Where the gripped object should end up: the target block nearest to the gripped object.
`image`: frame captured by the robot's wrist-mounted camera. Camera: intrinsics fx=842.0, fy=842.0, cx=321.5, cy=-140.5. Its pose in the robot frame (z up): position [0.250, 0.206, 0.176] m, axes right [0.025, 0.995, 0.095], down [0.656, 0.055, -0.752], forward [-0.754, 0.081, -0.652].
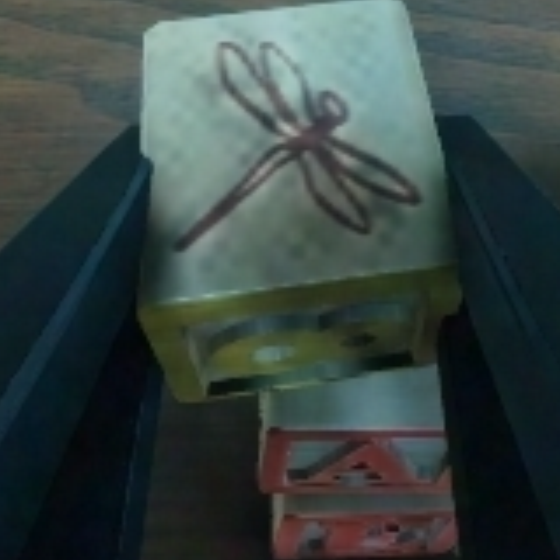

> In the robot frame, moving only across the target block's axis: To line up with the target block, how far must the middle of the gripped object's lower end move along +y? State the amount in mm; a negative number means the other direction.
12
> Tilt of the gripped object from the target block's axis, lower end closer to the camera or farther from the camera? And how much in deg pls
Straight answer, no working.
farther, 4.4°
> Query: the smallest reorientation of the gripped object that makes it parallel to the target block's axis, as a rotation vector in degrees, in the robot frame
[-6, -3, 0]
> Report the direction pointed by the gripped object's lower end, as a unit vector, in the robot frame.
[-0.05, 0.11, -0.99]
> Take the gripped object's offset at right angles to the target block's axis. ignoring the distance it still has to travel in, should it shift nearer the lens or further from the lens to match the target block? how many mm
further from the lens, 4 mm
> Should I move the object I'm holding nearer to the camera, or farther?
I should move it farther.
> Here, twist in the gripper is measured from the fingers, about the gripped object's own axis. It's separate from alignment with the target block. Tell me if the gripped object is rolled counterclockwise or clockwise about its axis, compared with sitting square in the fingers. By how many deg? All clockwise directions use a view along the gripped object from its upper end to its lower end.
counterclockwise, 6.6°
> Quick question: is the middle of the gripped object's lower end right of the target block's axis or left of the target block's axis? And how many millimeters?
left, 12 mm
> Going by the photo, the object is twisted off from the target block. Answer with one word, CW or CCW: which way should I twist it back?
CW
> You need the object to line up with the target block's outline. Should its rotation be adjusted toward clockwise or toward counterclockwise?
It should be adjusted toward clockwise.
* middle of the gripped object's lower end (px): (298, 249)
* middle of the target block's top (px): (377, 305)
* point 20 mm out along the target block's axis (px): (400, 239)
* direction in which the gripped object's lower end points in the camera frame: [0.01, 0.72, 0.69]
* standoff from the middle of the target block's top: 18 mm
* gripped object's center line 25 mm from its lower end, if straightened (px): (316, 141)
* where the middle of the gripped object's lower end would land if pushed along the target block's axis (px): (288, 307)
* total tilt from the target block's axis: 6.8°
